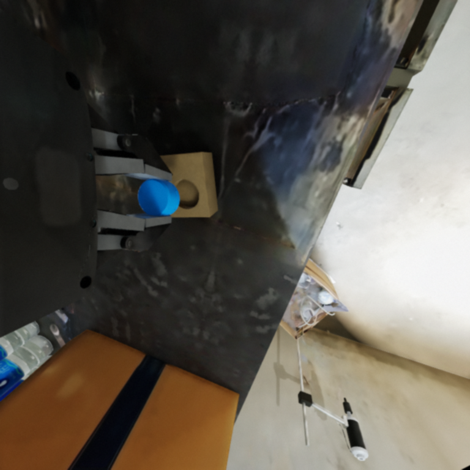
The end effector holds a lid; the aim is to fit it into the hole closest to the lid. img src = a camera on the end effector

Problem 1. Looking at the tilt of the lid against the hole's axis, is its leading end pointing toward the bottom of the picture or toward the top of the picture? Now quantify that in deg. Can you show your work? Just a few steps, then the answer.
Leading end at [164, 198]
10 mm back along its center line: [157, 197]
If it were straight, that would be at [157, 200]
The difference has a component of 2.7 px toward the top of the picture
At about 1.29 px/mm, that's 2.7 / 1.29 = 2.1 mm
Its rear end leans asin(2.1 / 10) = 12° that way, so its leading end points toward the bottom of the picture
Answer: Down, 12°

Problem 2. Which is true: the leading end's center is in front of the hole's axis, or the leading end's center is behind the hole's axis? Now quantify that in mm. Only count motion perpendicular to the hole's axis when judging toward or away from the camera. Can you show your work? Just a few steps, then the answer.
Leading end at [164, 198], hole at [185, 194]
Gap along the axis ≈ 38.3 mm
Pushed straight in, it lands at [184, 191]
Its miss has a component of 1.0 px toward the viewer
Scale that way ≈ 0.84 px/mm
Offset = 1.0 / 0.84 = 1.2 mm
Answer: In front, 1.2 mm

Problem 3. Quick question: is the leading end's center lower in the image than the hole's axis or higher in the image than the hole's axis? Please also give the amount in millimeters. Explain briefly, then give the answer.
Leading end at [164, 198], hole at [185, 194]
Gap along the axis ≈ 38.3 mm
Pushed straight in, it lands at [184, 191]
Its miss has a component of 3.5 px toward the top of the picture
Scale that way ≈ 0.99 px/mm
Offset = 3.5 / 0.99 = 3.5 mm
Answer: Higher, 3.5 mm

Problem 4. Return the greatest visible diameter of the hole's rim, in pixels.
31 px

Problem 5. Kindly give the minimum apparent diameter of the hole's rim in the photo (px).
26 px

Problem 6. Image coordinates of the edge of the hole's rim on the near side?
[197, 190]

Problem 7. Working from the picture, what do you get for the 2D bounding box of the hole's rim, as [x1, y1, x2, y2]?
[171, 179, 199, 209]

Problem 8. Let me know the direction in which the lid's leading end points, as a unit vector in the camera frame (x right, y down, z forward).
[0.22, -0.16, 0.96]

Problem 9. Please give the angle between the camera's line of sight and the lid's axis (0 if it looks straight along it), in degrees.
33°
